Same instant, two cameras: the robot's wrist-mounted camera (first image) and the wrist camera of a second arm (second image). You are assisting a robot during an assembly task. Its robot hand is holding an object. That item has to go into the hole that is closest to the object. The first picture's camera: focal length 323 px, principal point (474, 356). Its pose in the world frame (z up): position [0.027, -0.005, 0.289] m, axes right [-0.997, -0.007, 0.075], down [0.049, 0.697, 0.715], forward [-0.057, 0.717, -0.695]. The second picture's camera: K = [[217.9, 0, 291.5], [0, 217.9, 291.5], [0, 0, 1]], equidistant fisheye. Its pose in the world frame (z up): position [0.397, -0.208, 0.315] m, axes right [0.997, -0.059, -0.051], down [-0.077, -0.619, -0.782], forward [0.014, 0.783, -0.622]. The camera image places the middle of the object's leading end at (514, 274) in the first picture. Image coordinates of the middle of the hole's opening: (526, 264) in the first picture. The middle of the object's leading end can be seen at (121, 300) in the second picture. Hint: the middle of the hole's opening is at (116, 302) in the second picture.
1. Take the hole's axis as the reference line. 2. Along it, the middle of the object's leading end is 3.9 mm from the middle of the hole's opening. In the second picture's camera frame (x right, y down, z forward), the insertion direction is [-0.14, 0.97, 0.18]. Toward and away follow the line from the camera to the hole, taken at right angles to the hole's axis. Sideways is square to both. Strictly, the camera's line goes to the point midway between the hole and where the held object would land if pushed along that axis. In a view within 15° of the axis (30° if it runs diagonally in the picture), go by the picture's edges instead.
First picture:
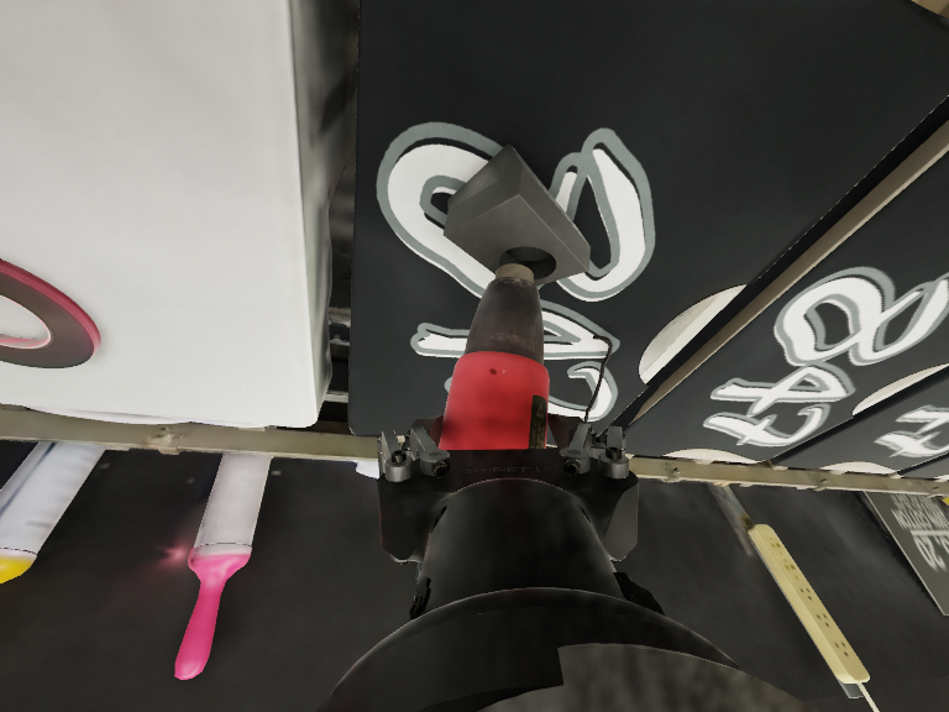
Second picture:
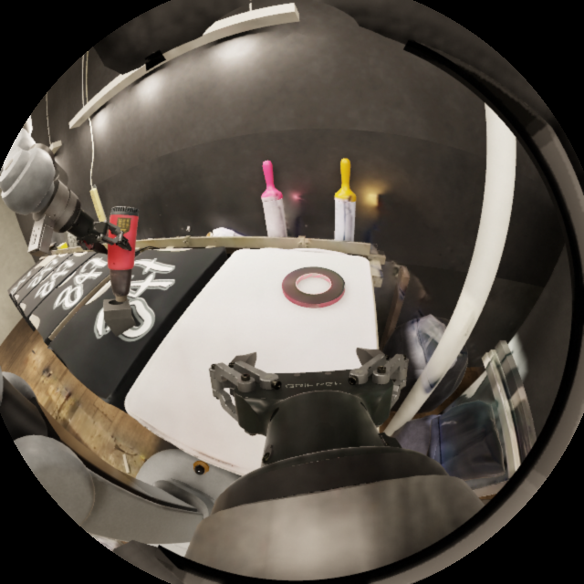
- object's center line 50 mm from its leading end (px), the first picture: (507, 328)
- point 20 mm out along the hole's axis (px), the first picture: (524, 286)
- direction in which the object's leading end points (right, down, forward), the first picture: [0.15, -0.94, 0.31]
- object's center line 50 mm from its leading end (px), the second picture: (120, 280)
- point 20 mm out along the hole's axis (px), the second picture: (116, 294)
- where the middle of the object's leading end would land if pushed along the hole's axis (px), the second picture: (121, 301)
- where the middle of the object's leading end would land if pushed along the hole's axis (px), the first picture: (515, 270)

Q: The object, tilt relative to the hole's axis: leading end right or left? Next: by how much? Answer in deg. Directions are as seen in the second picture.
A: right, 1°

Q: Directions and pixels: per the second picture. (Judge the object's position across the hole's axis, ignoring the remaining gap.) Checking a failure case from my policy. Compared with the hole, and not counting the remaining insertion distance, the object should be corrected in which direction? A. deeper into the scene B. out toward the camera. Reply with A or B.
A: B
